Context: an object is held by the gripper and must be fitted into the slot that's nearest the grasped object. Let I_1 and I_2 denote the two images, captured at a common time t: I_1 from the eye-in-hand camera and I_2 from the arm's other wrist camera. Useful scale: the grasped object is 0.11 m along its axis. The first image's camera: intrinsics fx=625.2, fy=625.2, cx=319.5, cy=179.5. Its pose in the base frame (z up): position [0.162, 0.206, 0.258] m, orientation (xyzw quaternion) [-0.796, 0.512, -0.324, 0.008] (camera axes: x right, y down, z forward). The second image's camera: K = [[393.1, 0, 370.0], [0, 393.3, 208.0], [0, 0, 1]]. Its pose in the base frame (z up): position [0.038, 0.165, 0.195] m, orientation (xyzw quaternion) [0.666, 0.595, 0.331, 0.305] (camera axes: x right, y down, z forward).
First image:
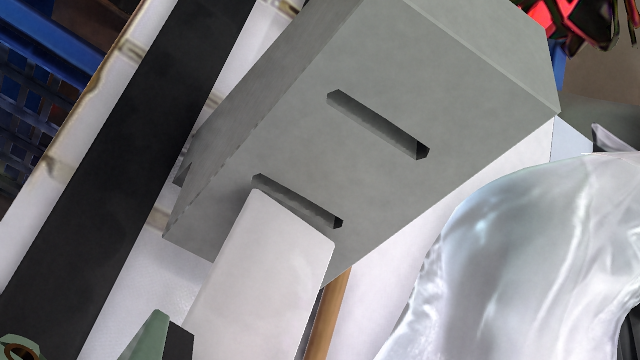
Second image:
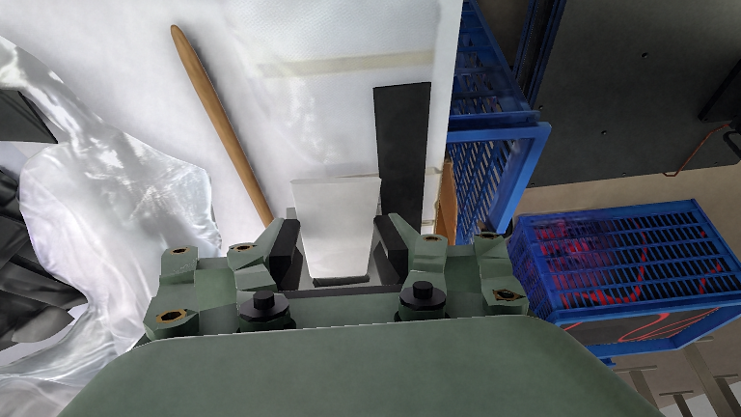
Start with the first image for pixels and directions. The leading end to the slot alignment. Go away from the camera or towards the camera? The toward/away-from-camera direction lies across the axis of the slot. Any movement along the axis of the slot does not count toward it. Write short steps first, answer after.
The first image: leading end at [294, 218], slot at [298, 201]
The second image: leading end at [338, 274], slot at [341, 279]
Let g be the gap along the axis, d the offset away from the first image's camera, and s the offset to the right in the first image
s ≈ 0.1 mm
In the first image it looks 5.7 mm out along the axis: 0.75 g + 0.66 d = 5.7
In the second image it looks 3.9 mm out along the axis: 0.25 g + 0.97 d = 3.9
Solving: g = 5.3 mm, d = 2.7 mm
Answer: towards
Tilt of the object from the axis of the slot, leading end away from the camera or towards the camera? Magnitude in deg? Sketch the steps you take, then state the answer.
If it were straight, the object would be seen about 50° from end-on
It's seen about 52° from end-on
Its rear end leans 52 - 50 = 2° away from the camera, so its leading end points towards the camera
Answer: towards, 2°
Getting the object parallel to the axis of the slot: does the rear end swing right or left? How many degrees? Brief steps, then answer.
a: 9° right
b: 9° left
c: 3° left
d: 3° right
Leading end at [294, 218]
50 mm back along its center line: [240, 341]
If it were straight, that would be at [265, 346]
The difference has a component of 25.5 px left
At about 3.43 px/mm, that's 25.5 / 3.43 = 7.4 mm
Its rear end leans asin(7.4 / 50) = 9° that way, so its leading end points right
Answer: a
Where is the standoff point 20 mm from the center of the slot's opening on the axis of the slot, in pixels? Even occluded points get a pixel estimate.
[287, 246]
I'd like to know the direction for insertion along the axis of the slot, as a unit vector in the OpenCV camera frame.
[0.14, -0.71, 0.69]
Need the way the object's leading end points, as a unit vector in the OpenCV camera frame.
[0.29, -0.68, 0.67]
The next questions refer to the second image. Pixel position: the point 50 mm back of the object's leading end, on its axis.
[337, 243]
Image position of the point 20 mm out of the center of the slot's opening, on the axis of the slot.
[337, 272]
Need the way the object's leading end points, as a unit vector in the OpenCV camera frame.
[-0.06, 0.48, 0.88]
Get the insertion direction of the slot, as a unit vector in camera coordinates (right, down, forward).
[0.05, 0.39, 0.92]
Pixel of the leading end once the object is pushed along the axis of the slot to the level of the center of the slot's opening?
[339, 276]
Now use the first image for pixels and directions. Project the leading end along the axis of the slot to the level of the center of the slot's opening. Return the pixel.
[297, 206]
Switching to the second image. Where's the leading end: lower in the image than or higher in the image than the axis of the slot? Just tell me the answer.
higher
